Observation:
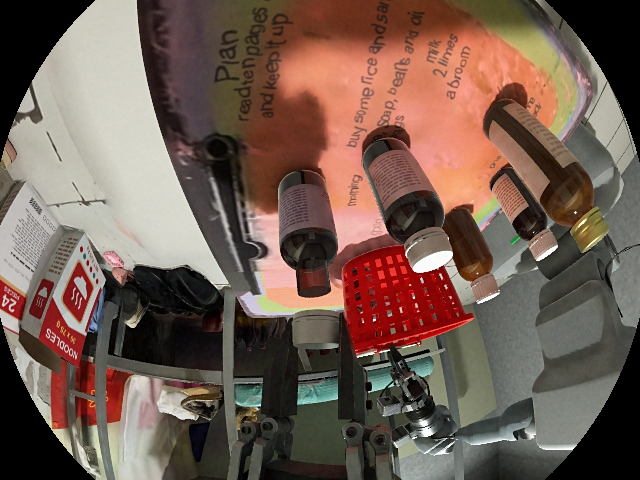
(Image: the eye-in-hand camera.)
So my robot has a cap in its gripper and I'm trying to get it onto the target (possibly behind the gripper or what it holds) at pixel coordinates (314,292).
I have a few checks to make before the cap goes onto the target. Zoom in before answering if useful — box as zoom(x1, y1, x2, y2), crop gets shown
zoom(270, 230, 390, 350)
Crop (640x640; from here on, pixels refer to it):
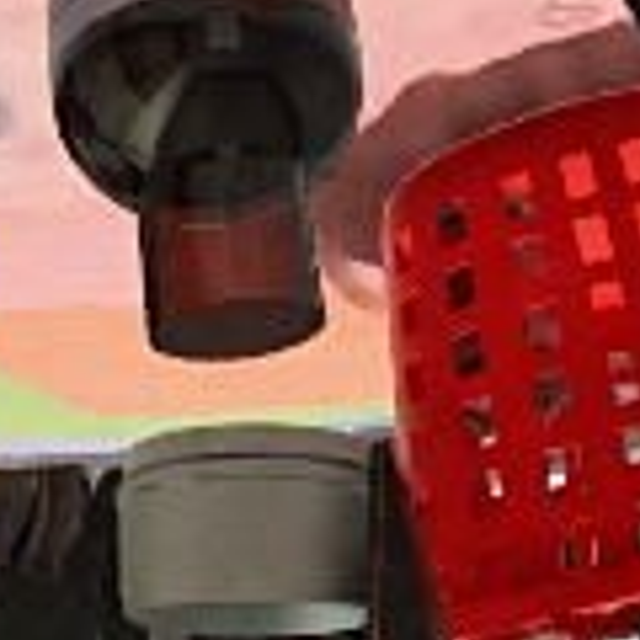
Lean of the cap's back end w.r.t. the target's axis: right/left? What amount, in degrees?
Left, 7 deg
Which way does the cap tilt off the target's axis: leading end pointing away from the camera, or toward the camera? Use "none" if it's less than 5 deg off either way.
none
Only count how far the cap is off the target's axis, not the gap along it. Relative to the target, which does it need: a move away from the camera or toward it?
away
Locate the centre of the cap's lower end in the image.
[253, 457]
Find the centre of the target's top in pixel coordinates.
[237, 332]
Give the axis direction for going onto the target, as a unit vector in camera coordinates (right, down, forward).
[-0.13, -0.83, 0.54]
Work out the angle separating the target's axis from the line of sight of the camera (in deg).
70 deg
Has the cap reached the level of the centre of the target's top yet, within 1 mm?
No
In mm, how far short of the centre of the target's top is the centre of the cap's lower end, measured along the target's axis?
16.7 mm
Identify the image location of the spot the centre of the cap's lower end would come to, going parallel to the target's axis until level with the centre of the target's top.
[236, 320]
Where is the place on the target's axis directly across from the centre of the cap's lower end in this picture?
[254, 465]
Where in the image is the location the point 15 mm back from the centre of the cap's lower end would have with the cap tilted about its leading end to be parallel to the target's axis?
[270, 586]
